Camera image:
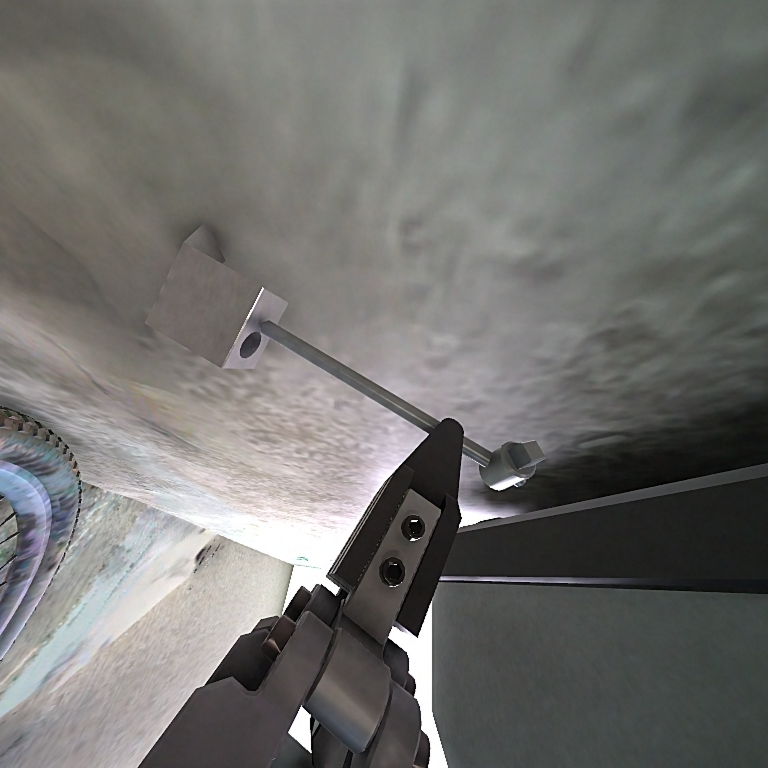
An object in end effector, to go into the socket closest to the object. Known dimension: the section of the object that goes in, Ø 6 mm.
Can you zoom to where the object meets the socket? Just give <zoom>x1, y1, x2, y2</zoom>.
<zoom>220, 250, 360, 390</zoom>
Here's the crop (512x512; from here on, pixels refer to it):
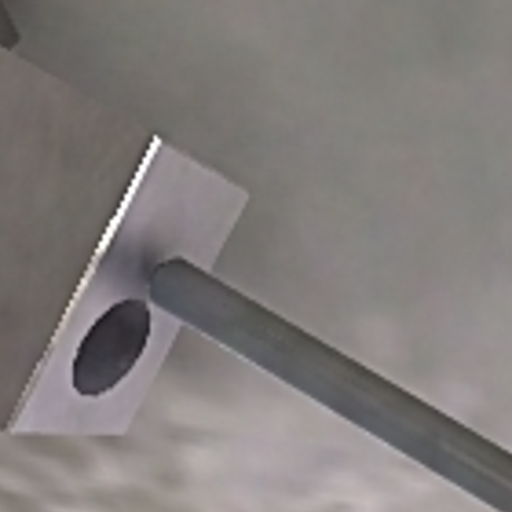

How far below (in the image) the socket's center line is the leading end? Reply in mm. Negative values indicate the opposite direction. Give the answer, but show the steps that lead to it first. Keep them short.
Leading end at (160, 276), socket at (112, 348)
Gap along the axis ≈ 0.4 mm
Pushed straight in, it lands at (157, 274)
Its miss has a component of 85.7 px toward the top of the picture
Scale that way ≈ 9.31 px/mm
Offset = 85.7 / 9.31 = 9.2 mm
So: -9.2

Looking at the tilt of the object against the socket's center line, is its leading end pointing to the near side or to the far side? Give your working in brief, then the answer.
If it were straight, the object would be seen about 62° from end-on
It's seen about 58° from end-on
Its rear end leans 62 - 58 = 4° to the near side, so its leading end points to the far side
So: Far side

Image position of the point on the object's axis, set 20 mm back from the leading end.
(312, 367)

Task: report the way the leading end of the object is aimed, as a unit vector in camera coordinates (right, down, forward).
[-0.85, -0.50, 0.12]

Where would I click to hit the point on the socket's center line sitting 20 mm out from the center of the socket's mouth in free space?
(271, 440)

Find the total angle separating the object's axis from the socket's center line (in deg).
5 deg
